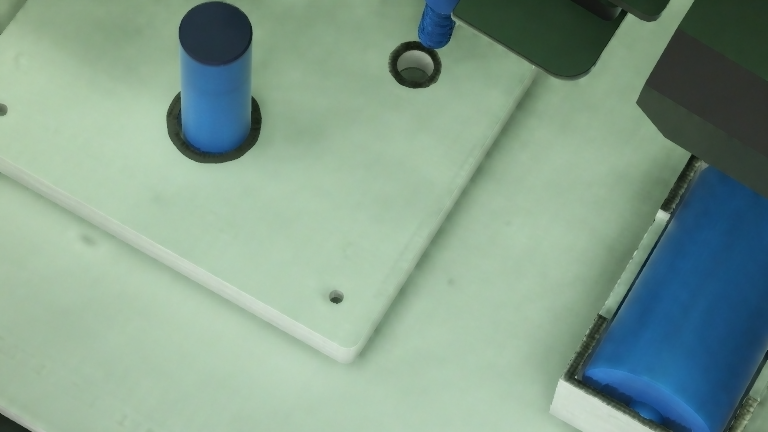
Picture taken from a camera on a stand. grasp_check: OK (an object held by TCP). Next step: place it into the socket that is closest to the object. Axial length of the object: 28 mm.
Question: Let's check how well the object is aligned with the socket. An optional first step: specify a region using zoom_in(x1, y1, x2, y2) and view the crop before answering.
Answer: zoom_in(350, 0, 470, 120)
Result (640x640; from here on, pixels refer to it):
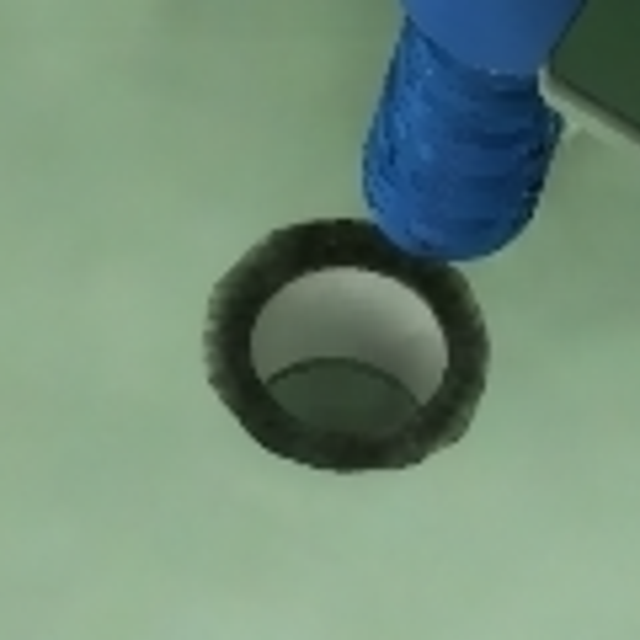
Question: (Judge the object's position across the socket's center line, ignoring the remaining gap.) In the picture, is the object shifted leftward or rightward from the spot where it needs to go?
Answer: It's shifted rightward.
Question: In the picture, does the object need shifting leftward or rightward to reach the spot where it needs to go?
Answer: It needs shifting leftward.
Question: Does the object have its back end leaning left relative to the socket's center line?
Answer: No
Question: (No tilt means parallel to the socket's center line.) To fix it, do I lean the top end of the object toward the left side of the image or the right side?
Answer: Left side
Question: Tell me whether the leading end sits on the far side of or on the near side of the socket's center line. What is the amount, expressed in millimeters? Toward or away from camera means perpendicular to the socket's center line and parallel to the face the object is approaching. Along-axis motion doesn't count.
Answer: Far side, 4.4 mm
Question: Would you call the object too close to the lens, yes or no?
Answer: No
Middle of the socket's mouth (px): (349, 346)
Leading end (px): (448, 183)
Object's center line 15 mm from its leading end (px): (503, 11)
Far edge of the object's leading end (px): (460, 105)
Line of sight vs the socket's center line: 30°
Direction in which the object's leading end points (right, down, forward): [-0.14, 0.42, 0.90]
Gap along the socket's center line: 7.8 mm
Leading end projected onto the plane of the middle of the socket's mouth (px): (434, 270)
